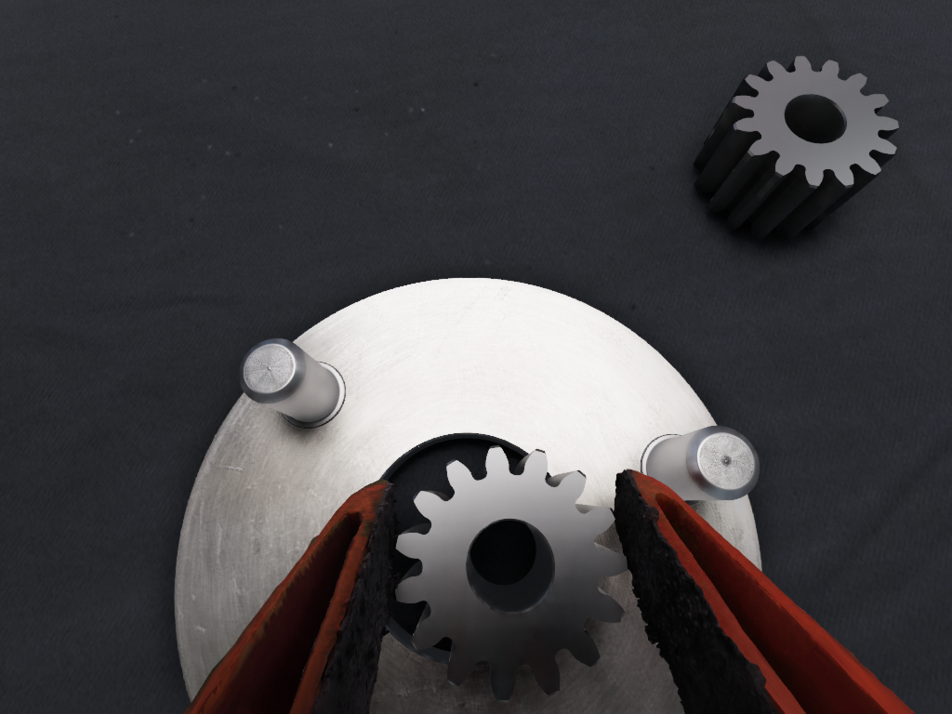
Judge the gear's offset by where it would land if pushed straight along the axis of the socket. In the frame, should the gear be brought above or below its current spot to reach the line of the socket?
Above
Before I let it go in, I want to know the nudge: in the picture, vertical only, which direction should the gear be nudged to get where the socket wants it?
Up
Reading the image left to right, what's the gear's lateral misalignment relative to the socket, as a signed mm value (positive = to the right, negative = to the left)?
+8.6 mm
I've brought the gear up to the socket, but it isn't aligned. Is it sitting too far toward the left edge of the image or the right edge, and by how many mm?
The right edge, 8.6 mm
